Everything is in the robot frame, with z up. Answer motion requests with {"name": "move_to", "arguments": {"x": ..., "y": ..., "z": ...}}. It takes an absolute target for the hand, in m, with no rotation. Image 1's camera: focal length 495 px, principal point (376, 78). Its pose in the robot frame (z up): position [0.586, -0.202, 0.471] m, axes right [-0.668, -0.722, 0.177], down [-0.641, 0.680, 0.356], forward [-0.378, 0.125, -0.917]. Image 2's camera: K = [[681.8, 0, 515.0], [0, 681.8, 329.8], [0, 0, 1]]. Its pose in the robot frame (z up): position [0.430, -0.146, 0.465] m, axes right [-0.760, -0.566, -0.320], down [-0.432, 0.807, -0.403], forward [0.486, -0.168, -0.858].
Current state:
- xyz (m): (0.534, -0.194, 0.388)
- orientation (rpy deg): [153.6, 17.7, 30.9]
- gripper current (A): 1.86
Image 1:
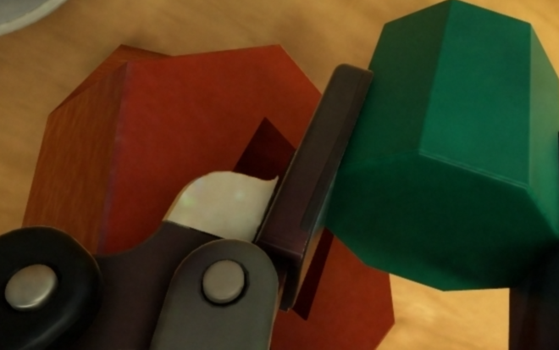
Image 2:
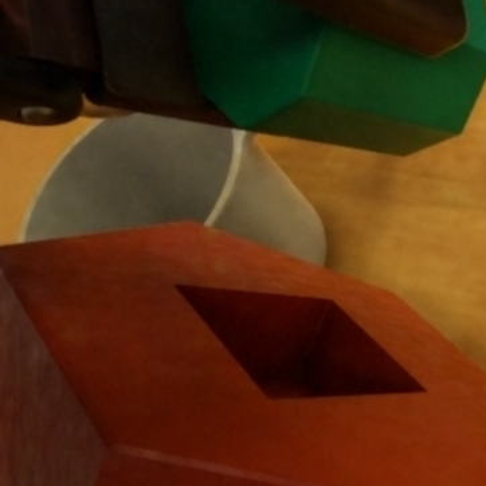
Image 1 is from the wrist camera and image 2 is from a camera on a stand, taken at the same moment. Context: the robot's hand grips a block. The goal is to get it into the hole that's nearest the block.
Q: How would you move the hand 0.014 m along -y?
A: {"name": "move_to", "arguments": {"x": 0.534, "y": -0.208, "z": 0.388}}
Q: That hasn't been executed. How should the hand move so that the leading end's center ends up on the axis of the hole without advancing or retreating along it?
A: {"name": "move_to", "arguments": {"x": 0.521, "y": -0.196, "z": 0.380}}
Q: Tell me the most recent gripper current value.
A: 1.86 A
